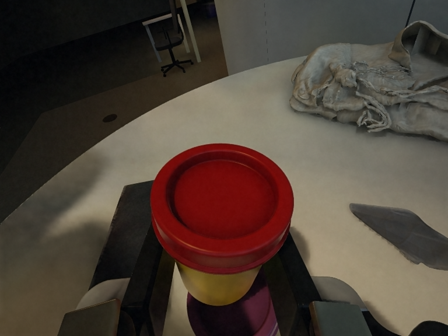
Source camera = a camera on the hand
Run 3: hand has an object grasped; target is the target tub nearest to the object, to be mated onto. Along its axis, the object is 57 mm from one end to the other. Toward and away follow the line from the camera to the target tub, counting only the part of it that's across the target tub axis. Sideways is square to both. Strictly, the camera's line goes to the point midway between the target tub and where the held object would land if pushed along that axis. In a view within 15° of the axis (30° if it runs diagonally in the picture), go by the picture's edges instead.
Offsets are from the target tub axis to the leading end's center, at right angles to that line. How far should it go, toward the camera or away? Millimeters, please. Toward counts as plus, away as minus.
+9 mm
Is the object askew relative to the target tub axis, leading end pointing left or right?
left
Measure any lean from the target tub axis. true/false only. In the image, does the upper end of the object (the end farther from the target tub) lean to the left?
false
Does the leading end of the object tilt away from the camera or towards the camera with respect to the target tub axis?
away
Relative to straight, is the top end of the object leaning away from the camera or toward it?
It leans 8 degrees toward the camera.
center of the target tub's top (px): (231, 294)
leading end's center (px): (218, 263)
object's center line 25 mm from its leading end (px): (219, 238)
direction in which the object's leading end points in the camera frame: [-0.04, 0.71, 0.70]
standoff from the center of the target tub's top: 16 mm
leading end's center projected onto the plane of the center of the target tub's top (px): (224, 275)
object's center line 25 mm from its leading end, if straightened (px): (204, 237)
